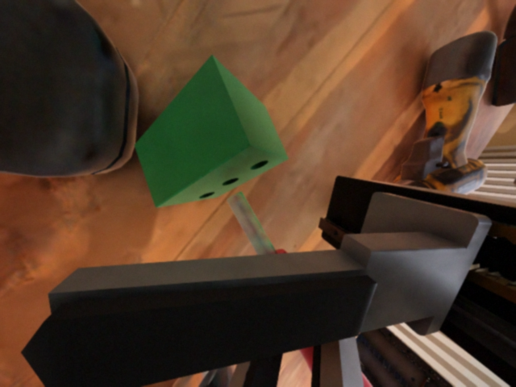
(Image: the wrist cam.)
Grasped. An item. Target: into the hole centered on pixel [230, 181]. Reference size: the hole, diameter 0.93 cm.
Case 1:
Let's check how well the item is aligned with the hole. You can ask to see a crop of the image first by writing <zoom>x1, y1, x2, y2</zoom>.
<zoom>170, 150, 300, 280</zoom>
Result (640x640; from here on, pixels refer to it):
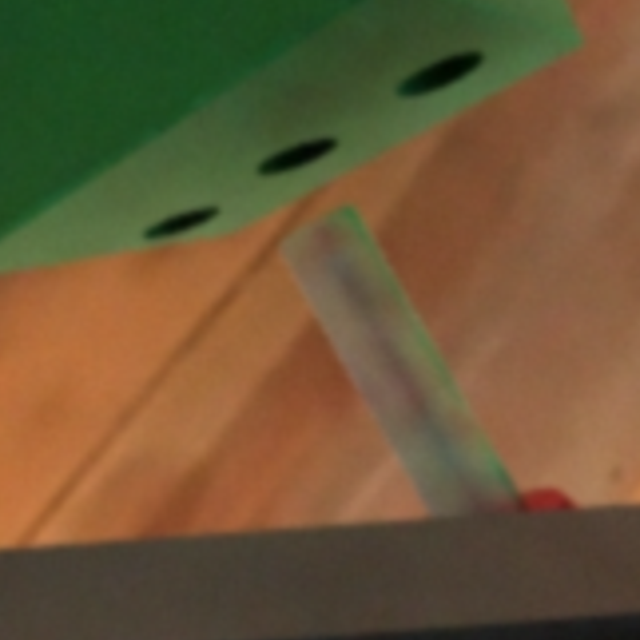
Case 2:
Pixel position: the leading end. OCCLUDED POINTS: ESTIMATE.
[315, 225]
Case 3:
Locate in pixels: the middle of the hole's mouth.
[297, 157]
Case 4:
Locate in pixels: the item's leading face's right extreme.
[353, 204]
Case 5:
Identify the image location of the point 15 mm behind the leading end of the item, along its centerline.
[399, 372]
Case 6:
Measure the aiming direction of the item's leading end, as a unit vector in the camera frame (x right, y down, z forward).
[-0.50, -0.86, 0.06]
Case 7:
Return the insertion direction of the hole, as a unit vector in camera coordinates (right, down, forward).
[-0.38, -0.92, 0.10]
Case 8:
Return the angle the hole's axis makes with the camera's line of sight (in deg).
77
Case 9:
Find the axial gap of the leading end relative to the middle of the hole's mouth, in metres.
0.010
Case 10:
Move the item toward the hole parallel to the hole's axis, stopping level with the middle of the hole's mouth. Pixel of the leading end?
[276, 127]
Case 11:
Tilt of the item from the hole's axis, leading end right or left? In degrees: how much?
8 degrees left
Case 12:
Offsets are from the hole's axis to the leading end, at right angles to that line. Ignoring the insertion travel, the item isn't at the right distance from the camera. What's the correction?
Move it farther from the camera.
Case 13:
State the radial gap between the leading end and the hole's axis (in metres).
0.014
